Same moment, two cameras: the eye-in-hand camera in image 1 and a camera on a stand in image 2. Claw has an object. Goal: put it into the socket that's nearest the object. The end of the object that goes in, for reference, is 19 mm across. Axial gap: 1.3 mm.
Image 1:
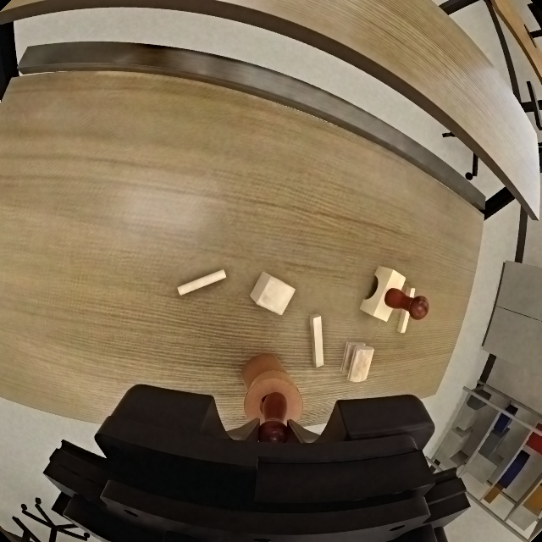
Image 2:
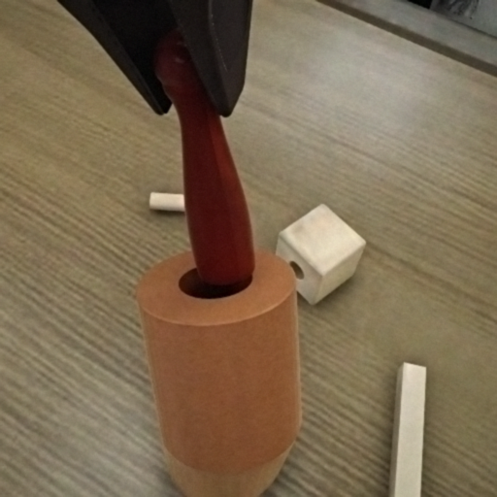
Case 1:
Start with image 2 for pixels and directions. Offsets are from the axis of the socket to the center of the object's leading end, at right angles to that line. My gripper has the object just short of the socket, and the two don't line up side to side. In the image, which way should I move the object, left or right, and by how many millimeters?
Left, 3.9 mm

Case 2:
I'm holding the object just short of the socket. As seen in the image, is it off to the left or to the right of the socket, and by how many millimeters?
To the right, 3.9 mm

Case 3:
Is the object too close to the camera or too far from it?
Too far

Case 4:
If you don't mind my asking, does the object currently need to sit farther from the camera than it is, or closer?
closer

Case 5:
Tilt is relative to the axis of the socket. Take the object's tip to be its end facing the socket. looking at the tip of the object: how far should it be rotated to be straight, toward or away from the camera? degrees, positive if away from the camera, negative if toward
-4.1°

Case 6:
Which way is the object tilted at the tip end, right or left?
Right

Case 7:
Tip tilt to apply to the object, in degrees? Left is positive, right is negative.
+4.0°
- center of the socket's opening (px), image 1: (273, 406)
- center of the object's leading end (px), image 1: (275, 401)
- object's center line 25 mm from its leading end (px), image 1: (275, 412)
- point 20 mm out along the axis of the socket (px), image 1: (273, 412)
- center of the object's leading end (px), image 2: (227, 270)
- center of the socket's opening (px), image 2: (215, 279)
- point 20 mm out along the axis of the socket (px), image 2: (209, 219)
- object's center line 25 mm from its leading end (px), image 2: (214, 197)
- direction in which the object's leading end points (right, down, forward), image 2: [0.13, 0.86, 0.49]
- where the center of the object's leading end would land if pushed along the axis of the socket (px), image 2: (227, 274)
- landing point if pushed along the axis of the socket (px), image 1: (275, 401)

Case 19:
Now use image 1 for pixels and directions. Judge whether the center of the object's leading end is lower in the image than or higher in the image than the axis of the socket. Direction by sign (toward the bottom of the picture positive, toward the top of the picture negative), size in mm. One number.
-4.3

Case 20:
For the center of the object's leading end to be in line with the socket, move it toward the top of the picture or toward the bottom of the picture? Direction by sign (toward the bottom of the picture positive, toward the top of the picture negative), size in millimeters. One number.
4.3

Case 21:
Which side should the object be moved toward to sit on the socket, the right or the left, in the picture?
left

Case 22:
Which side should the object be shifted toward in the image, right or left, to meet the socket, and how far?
Left, 2.0 mm

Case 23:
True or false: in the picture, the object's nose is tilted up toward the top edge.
True

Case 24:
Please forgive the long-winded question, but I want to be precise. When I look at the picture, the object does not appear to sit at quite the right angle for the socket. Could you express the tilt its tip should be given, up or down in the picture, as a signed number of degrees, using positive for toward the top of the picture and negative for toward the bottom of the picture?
-5.5°
